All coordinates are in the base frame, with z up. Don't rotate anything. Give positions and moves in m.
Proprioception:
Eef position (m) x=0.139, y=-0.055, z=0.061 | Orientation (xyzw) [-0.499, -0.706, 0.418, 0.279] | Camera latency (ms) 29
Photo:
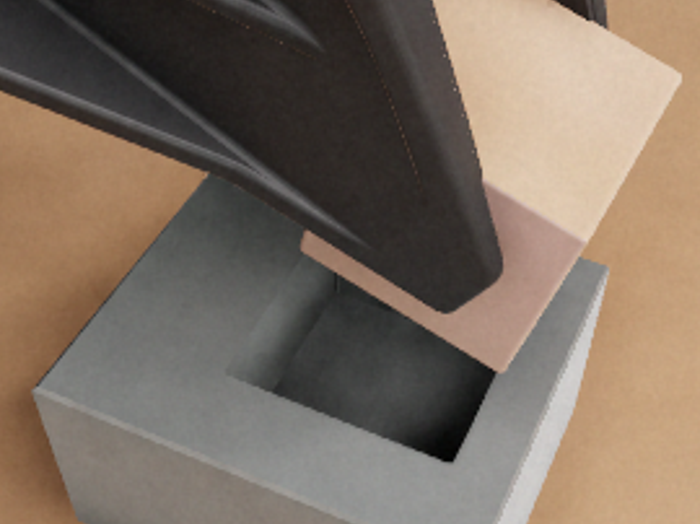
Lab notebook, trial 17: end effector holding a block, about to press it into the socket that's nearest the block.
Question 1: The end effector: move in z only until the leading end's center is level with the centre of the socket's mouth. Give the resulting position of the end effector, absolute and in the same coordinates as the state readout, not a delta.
x=0.139, y=-0.055, z=0.055
